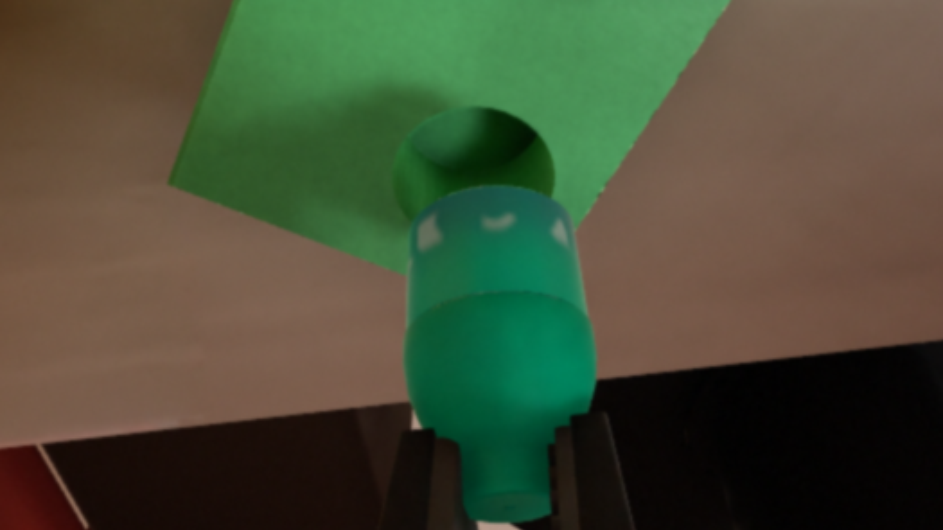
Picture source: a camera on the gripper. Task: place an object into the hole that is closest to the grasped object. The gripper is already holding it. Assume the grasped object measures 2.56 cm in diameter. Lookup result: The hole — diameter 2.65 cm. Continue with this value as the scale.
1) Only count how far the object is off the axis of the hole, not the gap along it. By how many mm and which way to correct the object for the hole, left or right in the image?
2 mm left
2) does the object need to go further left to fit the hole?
yes
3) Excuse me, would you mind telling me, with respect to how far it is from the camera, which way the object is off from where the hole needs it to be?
Too near the camera
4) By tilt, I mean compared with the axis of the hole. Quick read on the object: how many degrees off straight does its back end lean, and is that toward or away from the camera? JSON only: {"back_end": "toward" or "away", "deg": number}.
{"back_end": "away", "deg": 22}
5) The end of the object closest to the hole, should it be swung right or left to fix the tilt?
It should be swung right.
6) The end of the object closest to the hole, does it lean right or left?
It leans left.
